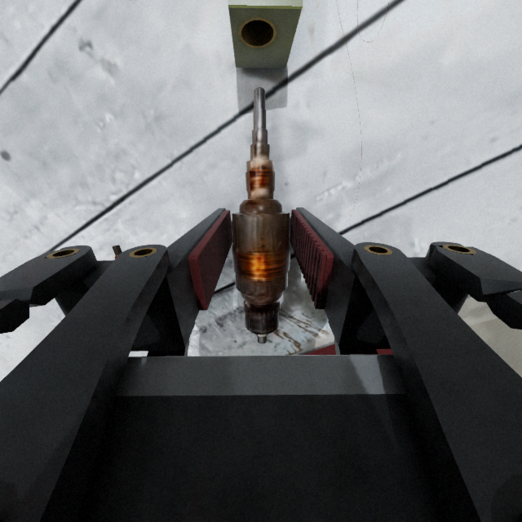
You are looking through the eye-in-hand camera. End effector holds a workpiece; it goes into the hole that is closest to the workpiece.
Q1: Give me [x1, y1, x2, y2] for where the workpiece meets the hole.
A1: [130, 20, 340, 230]
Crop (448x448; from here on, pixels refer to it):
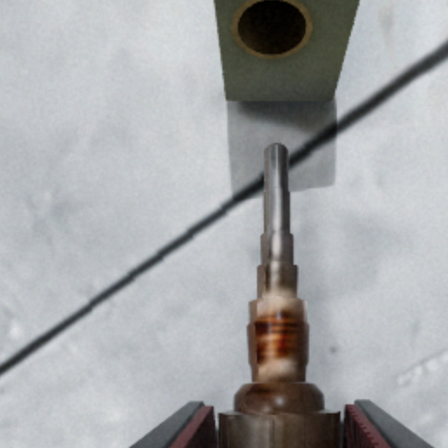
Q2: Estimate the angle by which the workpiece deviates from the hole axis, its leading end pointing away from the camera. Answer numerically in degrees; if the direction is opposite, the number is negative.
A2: 1
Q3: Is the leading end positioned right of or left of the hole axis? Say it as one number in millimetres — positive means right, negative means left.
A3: 0.5
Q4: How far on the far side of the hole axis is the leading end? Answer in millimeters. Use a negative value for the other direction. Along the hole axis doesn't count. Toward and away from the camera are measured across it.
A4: 6.7
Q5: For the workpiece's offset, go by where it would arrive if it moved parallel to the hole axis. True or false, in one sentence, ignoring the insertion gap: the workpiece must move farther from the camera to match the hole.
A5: False, it must not move farther from the camera.
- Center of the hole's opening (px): [272, 29]
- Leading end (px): [276, 148]
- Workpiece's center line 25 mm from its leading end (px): [277, 269]
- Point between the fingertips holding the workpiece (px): [279, 440]
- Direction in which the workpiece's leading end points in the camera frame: [-0.01, -0.96, -0.30]
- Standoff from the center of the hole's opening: 17.0 mm
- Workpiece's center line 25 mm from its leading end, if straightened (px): [278, 270]
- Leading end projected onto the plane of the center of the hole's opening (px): [274, 53]
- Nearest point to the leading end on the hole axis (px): [273, 132]
